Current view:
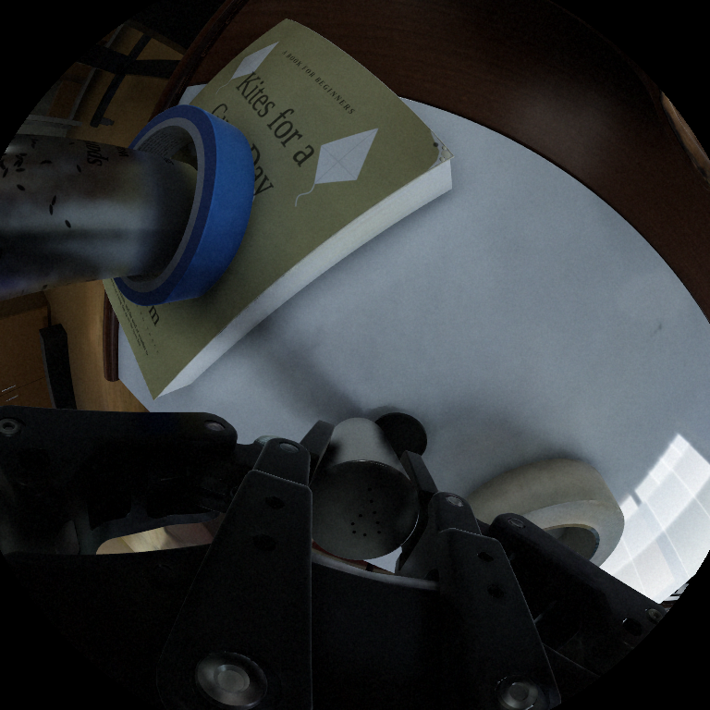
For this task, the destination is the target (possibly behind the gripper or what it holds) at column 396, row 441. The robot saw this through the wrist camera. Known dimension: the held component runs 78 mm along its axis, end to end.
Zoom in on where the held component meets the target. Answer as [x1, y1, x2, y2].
[200, 380, 430, 610]
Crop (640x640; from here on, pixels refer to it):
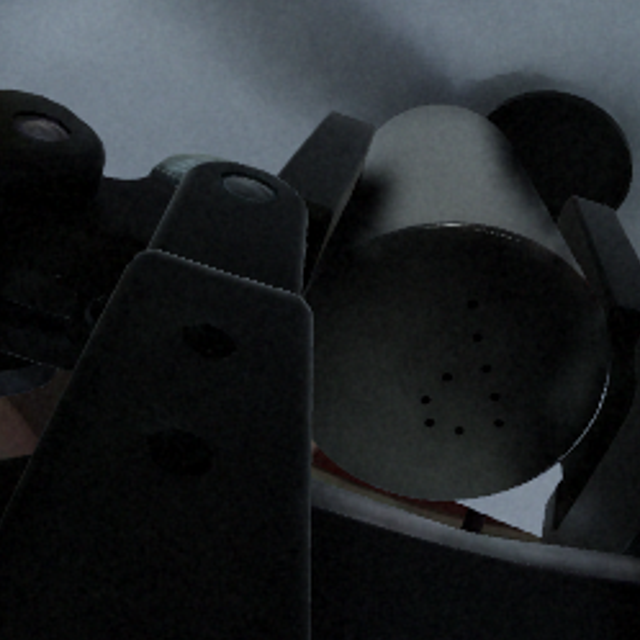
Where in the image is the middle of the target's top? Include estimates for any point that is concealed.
(548, 170)
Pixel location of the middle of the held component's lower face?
(438, 185)
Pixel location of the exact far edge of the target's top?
(522, 230)
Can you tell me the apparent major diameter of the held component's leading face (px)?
165 px
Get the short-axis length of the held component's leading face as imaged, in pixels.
156 px
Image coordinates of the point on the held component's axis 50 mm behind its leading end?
(443, 277)
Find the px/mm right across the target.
5.1
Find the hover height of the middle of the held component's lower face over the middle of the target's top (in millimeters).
9 mm
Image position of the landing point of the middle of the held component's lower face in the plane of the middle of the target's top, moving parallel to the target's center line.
(450, 161)
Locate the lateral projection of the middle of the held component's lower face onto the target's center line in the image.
(541, 195)
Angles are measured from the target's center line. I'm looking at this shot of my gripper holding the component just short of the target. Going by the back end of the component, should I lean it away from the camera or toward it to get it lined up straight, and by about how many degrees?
Away from the camera, 25°
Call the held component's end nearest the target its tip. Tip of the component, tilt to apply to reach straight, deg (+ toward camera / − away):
25°
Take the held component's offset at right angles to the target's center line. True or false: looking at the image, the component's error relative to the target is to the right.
False
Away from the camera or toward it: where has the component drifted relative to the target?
Away from it
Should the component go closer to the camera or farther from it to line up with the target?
Closer
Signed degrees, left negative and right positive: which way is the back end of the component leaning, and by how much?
+9°
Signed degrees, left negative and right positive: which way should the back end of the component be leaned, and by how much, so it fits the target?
-9°
